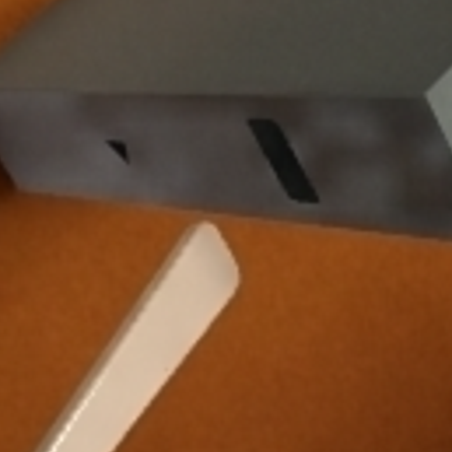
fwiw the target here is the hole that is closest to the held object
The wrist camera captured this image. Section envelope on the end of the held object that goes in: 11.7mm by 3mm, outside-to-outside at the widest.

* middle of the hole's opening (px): (283, 161)
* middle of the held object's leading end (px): (220, 247)
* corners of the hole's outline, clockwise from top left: (244, 117), (275, 119), (322, 204), (290, 200)
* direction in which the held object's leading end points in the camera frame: [0.51, -0.67, 0.53]
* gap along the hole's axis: 22 mm
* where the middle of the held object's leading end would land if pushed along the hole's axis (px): (320, 149)
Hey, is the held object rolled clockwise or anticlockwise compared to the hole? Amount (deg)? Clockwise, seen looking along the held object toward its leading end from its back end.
anticlockwise, 1°
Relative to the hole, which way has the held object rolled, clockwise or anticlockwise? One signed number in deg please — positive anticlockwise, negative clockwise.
1
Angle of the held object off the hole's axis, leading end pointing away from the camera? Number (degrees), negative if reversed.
18
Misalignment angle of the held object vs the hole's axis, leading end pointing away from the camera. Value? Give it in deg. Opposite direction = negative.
18
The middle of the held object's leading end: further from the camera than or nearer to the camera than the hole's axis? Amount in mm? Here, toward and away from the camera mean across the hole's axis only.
nearer, 10 mm
